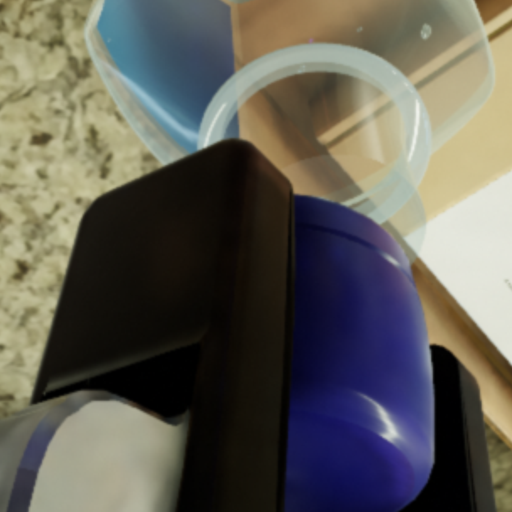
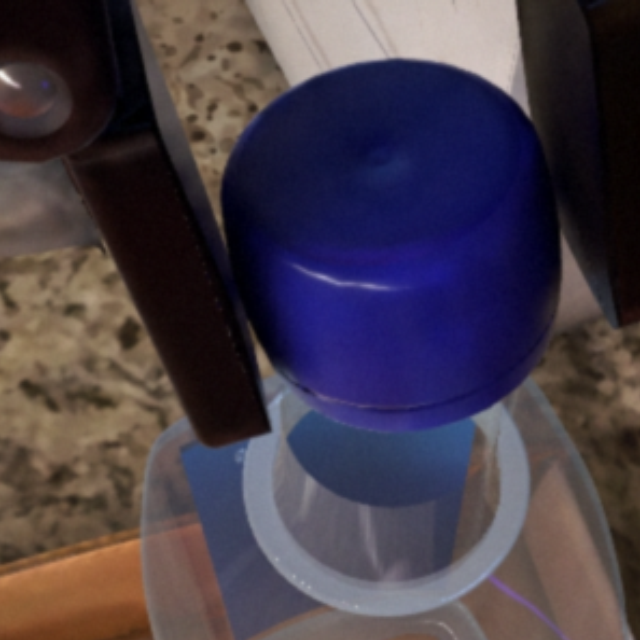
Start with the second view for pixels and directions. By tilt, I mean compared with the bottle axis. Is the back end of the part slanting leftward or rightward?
It slants leftward.
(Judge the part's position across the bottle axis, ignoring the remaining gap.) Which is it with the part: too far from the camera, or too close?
Too far from the camera, 7.2 mm.
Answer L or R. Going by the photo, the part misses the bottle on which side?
R
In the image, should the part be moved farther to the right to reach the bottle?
No
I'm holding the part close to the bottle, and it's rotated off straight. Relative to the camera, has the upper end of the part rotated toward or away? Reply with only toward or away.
away
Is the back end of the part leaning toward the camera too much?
No
